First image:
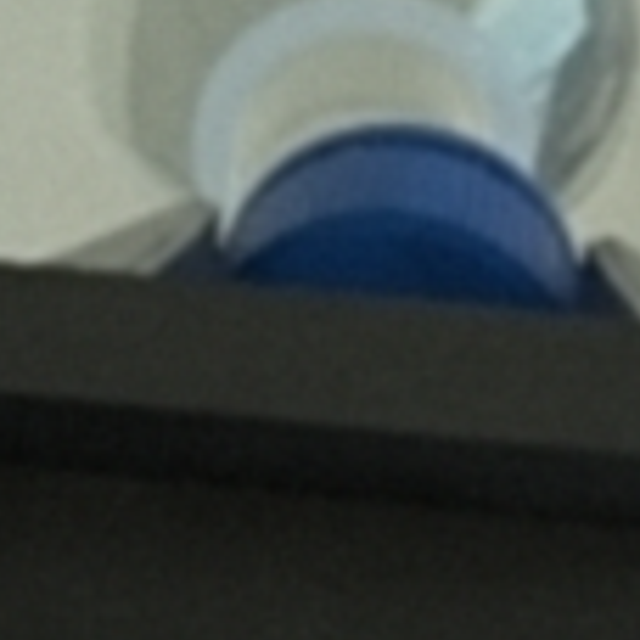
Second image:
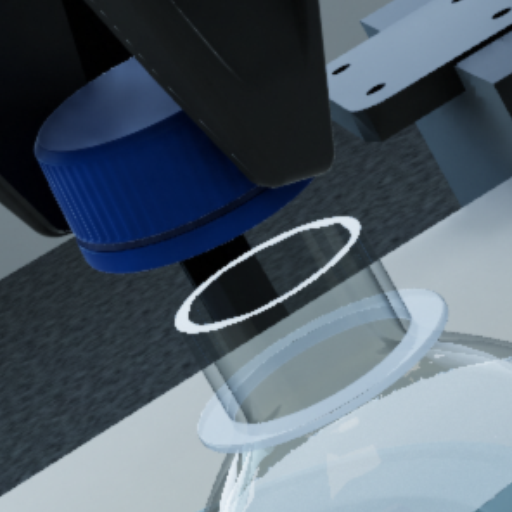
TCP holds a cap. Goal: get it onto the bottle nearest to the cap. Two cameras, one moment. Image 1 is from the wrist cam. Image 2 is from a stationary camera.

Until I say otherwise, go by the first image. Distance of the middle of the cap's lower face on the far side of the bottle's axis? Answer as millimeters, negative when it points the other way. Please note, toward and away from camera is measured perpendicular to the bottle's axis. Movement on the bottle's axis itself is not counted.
0.7
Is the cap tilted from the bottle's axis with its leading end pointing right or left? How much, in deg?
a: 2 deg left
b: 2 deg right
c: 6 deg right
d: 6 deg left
c
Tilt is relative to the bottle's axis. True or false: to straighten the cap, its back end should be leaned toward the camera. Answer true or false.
false
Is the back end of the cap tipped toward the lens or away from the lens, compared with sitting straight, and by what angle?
Toward the lens, 2°
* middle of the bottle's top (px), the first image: [364, 221]
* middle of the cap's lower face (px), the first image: [400, 293]
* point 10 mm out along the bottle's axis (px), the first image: [365, 285]
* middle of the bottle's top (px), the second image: [266, 273]
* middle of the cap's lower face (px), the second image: [206, 202]
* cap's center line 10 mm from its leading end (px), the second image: [168, 126]
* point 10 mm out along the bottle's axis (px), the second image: [224, 199]
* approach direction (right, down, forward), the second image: [0.50, 0.83, 0.25]
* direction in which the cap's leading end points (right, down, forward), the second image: [0.44, 0.84, 0.33]
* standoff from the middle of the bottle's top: 10.2 mm
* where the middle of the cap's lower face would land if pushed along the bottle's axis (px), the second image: [249, 277]
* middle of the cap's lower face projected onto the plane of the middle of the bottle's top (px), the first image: [397, 227]
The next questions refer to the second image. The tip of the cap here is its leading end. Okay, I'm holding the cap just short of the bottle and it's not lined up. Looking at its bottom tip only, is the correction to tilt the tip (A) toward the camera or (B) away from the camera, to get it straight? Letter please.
A
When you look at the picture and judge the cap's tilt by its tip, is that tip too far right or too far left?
The tip is too far left.
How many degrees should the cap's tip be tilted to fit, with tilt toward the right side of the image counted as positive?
3°
